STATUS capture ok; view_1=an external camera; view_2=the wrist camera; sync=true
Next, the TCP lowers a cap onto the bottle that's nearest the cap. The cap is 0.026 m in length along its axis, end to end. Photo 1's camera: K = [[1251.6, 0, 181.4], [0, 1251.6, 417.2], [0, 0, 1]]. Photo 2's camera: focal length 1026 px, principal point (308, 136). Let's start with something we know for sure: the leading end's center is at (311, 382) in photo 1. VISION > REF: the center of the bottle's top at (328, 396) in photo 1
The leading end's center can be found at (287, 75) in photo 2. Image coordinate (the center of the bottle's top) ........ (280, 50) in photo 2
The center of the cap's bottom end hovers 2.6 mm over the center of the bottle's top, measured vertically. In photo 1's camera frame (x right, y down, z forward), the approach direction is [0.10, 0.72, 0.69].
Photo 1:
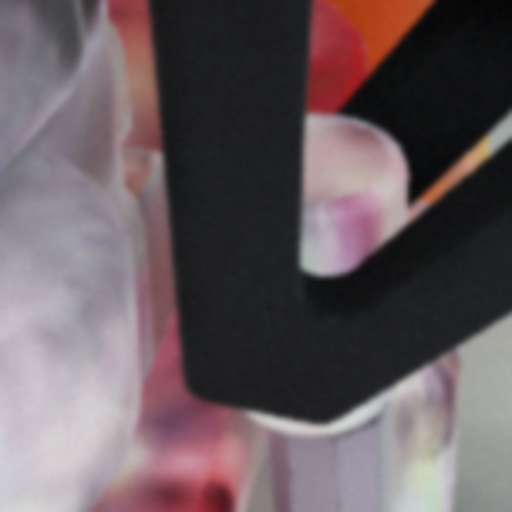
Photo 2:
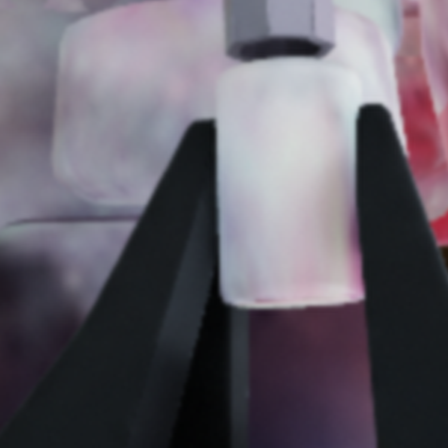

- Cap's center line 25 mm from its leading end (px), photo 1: (309, 167)
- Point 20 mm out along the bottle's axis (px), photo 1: (323, 235)
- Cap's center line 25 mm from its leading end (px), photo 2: (296, 293)
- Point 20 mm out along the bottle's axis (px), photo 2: (288, 224)
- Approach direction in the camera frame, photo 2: [-0.05, -0.98, 0.20]
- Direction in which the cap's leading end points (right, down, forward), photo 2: [-0.04, -0.97, 0.22]
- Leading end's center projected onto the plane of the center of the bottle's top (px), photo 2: (286, 53)
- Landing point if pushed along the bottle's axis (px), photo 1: (311, 400)
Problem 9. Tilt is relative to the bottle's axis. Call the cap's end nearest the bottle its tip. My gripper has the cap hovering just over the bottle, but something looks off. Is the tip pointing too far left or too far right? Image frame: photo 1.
Too far left.
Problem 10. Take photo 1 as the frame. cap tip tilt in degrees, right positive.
-1.6
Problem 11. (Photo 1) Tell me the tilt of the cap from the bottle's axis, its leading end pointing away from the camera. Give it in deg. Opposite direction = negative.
-0.4
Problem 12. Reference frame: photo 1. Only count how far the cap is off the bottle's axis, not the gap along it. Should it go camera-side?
No.
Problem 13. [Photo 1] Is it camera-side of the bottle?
Yes.
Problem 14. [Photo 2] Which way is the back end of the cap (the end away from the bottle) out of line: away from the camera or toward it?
Toward it
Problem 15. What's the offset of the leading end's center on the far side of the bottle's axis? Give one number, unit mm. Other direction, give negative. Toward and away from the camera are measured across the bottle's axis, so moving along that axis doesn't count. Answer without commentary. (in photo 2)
1.6
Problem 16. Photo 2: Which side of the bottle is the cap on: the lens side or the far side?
the far side
